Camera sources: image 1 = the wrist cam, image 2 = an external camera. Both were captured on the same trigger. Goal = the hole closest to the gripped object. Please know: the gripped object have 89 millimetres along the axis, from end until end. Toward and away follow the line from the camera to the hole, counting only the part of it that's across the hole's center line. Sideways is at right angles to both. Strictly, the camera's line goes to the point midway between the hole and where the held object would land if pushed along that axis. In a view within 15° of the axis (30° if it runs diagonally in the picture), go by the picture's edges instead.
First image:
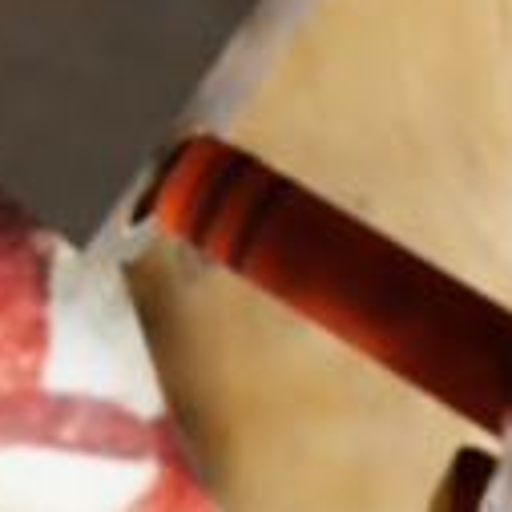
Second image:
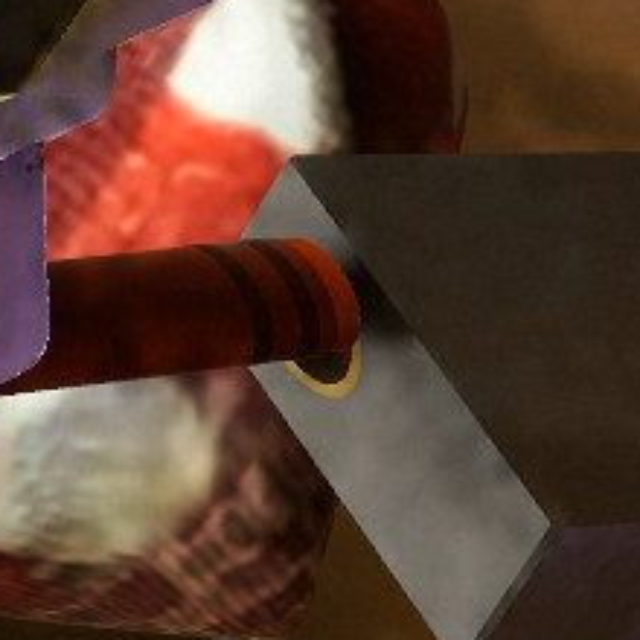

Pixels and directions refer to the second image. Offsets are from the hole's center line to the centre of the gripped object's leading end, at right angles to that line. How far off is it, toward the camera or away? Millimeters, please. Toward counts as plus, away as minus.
+5.1 mm

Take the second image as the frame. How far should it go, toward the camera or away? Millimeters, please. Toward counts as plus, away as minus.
-5.1 mm

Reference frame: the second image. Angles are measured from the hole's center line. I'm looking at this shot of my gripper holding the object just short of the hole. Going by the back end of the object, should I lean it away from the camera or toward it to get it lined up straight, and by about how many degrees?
Away from the camera, 3.8°

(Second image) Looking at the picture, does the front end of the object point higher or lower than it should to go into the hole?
higher

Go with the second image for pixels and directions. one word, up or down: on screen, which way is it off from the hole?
up

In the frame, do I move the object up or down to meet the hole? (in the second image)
down

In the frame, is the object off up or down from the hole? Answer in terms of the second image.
up
